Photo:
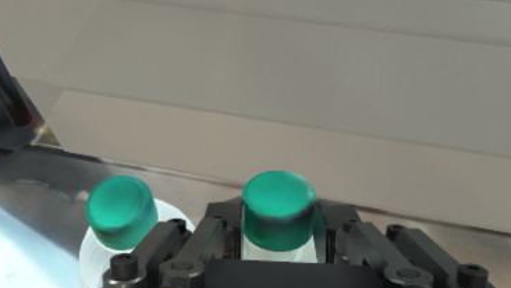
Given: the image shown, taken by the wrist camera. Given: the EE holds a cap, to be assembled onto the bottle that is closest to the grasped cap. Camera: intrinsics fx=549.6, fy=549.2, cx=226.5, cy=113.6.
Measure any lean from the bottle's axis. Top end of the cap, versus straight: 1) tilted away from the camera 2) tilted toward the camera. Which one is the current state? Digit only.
1
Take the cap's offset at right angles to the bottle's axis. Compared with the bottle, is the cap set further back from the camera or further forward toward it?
Further forward
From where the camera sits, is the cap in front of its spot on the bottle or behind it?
in front
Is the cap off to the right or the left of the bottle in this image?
The right
